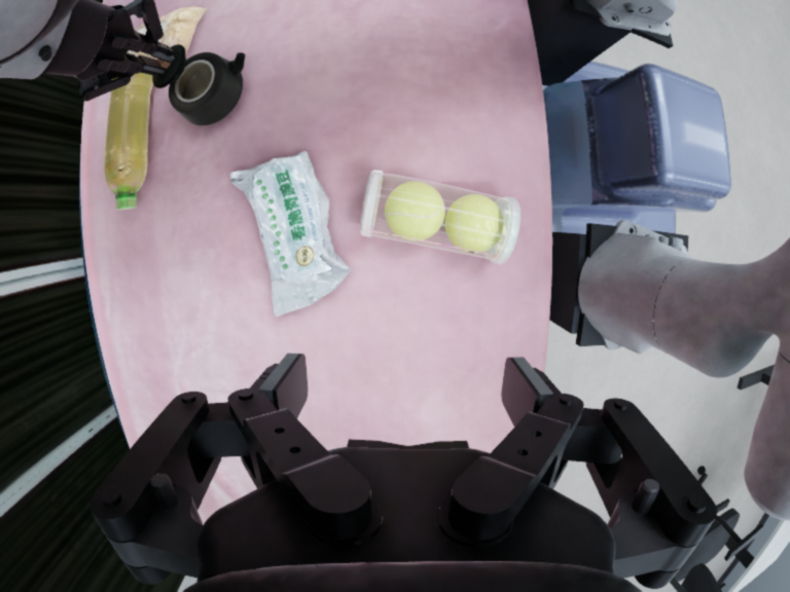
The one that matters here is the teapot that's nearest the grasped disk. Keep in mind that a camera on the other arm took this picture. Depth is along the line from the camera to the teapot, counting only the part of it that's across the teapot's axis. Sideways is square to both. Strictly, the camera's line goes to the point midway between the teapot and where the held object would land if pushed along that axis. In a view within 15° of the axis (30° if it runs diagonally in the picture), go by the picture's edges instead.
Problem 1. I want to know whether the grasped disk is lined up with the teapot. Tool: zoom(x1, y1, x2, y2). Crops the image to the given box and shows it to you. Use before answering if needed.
zoom(120, 30, 230, 140)
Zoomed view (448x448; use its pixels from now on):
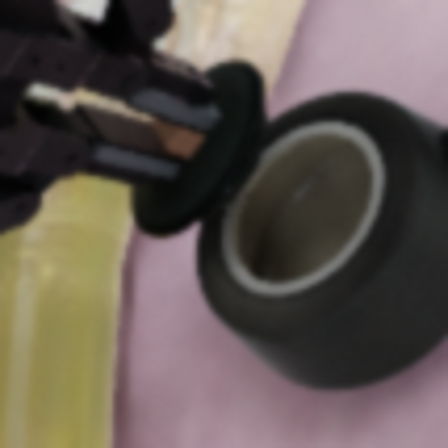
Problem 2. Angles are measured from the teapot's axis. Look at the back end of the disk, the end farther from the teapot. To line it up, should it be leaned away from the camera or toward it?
Toward it
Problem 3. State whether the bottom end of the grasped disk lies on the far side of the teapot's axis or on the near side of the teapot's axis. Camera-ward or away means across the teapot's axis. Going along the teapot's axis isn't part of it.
Far side
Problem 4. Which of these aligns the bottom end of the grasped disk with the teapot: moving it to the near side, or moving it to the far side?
Near side
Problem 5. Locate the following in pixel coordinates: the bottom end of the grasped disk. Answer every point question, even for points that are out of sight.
[222, 160]
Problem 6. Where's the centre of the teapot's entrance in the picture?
[299, 206]
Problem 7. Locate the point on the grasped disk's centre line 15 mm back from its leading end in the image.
[188, 143]
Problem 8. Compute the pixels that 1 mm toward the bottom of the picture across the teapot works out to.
3.4
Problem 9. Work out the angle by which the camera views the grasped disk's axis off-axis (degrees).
58
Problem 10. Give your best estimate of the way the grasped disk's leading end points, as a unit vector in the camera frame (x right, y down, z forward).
[0.24, -0.12, 0.96]
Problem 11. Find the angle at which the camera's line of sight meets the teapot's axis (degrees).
39
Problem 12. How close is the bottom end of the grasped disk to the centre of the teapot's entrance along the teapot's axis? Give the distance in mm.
7 mm
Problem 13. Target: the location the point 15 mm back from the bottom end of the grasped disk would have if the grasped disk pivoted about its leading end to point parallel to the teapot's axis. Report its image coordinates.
[196, 143]
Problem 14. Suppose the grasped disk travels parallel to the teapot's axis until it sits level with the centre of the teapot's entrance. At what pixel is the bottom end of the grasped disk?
[234, 168]
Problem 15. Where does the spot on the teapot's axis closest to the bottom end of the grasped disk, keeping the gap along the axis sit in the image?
[288, 198]
